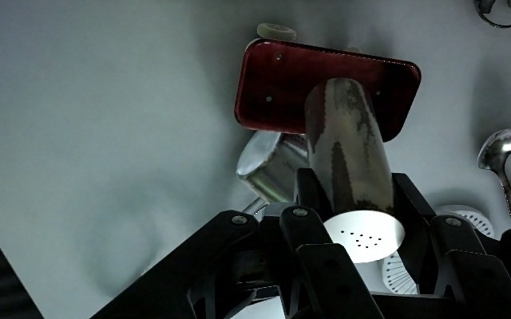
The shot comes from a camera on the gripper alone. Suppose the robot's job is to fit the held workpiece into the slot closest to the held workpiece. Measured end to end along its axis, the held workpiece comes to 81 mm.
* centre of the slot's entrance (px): (329, 96)
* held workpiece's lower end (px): (337, 105)
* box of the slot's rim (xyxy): [235, 40, 423, 141]
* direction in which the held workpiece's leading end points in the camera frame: [0.05, -0.68, 0.73]
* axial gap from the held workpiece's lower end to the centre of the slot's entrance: 12 mm
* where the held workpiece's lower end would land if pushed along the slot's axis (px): (329, 96)
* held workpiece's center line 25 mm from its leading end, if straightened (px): (356, 127)
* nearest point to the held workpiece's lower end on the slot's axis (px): (337, 105)
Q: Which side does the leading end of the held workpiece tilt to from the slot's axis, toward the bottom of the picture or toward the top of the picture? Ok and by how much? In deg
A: 13° up
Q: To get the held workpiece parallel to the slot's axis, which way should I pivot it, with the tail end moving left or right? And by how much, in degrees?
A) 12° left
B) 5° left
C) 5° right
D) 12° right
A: D
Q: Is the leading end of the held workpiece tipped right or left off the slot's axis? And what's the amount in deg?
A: 12° right
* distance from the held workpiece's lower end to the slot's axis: 0 mm
